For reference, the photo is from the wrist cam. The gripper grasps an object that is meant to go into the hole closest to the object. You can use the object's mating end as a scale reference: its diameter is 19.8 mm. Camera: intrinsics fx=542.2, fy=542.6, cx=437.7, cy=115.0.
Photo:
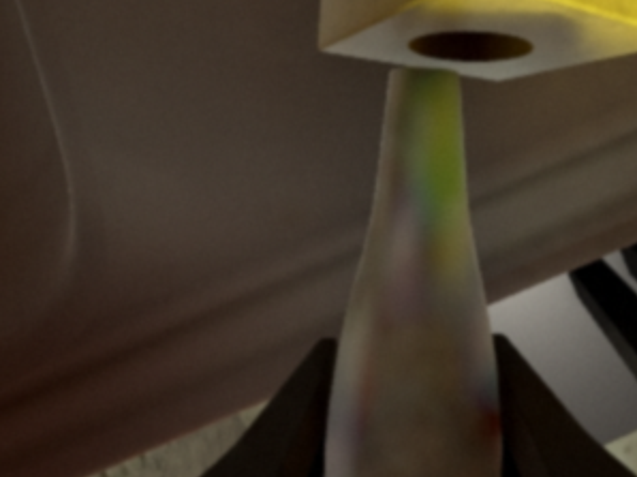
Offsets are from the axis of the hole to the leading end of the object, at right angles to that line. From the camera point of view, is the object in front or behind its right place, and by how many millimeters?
Behind, 3.6 mm
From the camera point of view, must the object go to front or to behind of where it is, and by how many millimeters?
To front, 3.6 mm
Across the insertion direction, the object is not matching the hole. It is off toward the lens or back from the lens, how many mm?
Back from the lens, 3.6 mm.
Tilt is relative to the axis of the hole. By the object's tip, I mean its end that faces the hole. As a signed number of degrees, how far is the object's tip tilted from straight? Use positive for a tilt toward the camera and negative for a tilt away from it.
+5°
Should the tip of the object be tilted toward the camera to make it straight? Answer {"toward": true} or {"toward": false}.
{"toward": false}
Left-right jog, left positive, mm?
-7.5 mm
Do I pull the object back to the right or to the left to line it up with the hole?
right
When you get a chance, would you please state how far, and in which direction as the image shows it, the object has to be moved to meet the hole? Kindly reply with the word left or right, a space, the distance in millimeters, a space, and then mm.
right 7.5 mm
